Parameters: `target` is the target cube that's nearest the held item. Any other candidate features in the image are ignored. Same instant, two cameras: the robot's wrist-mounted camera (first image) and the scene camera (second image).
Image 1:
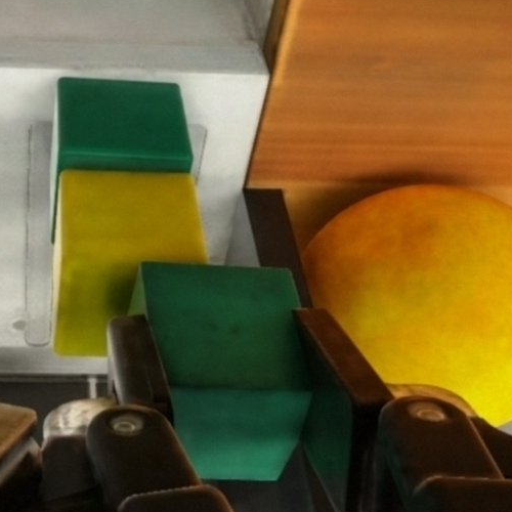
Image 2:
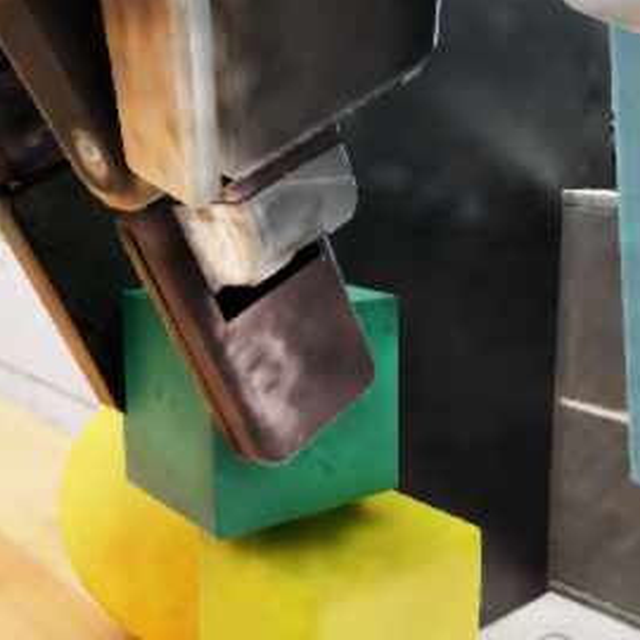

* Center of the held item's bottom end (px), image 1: [199, 313]
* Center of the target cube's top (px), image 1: [127, 316]
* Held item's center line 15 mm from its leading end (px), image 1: [210, 373]
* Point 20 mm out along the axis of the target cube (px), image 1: [134, 395]
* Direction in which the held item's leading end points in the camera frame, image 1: [-0.04, -0.73, 0.68]
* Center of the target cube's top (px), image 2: [341, 522]
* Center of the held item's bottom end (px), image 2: [260, 485]
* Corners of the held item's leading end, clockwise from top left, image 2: [123, 481], [293, 442], [399, 489], [218, 543]
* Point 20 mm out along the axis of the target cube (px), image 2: [342, 387]
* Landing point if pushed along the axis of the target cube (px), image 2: [261, 502]
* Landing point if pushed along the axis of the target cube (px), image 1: [197, 304]
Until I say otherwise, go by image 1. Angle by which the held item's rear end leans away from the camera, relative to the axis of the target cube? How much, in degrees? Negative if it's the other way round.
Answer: 0
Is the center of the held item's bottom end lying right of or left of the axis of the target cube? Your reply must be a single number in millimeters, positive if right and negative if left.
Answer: 14
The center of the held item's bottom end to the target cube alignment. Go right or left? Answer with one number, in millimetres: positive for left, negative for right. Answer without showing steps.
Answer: 14
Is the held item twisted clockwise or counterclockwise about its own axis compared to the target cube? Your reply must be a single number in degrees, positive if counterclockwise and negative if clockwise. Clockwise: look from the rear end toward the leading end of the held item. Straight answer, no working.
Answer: -3
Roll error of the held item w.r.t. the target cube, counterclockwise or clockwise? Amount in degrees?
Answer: 3° clockwise
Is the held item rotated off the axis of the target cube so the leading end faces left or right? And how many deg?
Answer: 1° left
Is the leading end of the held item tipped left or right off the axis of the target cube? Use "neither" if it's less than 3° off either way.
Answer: neither
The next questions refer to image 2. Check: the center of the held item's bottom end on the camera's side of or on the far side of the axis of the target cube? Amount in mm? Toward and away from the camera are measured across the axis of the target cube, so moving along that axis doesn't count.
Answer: 9 mm to the far side
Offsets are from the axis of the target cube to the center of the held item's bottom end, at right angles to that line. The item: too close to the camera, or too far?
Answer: Too far
